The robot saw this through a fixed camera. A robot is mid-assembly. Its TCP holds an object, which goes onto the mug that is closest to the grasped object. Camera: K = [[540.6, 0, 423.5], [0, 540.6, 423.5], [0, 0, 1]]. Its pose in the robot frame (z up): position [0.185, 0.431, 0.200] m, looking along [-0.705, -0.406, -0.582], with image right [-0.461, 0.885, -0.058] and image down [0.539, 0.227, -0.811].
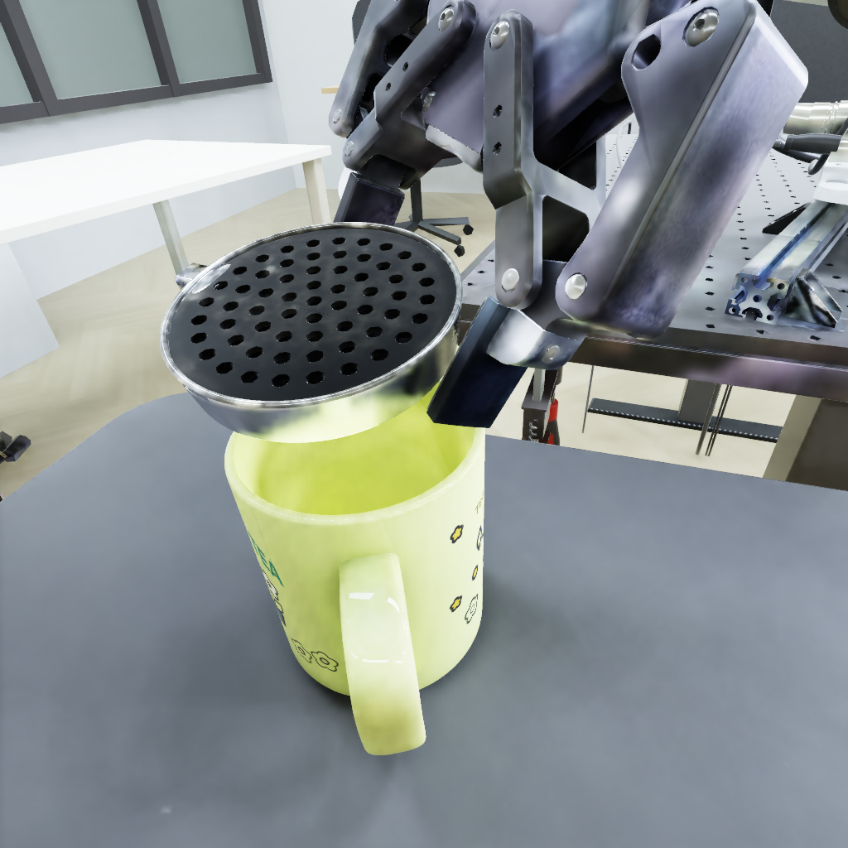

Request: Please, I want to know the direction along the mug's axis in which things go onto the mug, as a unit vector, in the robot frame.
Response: [0.00, 0.00, -1.00]
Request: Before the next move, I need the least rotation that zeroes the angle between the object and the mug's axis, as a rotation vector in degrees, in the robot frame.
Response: [4, -12, 0]
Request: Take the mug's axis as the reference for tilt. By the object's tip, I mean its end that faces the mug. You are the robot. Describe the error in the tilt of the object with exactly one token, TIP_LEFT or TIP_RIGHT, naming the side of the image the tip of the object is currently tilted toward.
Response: TIP_RIGHT
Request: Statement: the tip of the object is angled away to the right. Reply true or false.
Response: true
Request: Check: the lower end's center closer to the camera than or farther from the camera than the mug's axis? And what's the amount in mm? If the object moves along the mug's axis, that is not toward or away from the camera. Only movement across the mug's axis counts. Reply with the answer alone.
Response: farther, 13.4 mm
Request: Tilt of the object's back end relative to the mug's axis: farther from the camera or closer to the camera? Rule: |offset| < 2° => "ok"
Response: closer
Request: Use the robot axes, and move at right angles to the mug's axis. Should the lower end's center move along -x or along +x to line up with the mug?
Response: +x
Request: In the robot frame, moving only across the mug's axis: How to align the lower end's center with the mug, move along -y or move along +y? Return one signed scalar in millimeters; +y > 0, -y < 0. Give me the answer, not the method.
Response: 12.2
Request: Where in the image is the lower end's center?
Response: (326, 343)
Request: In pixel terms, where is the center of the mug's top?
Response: (356, 428)
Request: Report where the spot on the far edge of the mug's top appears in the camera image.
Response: (344, 366)
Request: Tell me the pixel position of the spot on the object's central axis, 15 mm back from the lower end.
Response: (315, 304)
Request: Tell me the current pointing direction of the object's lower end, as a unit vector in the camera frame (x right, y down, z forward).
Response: [0.09, 0.67, 0.74]
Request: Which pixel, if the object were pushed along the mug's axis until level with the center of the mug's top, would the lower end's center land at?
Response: (338, 408)
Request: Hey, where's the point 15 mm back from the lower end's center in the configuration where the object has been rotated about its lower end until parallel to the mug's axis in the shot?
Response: (318, 299)
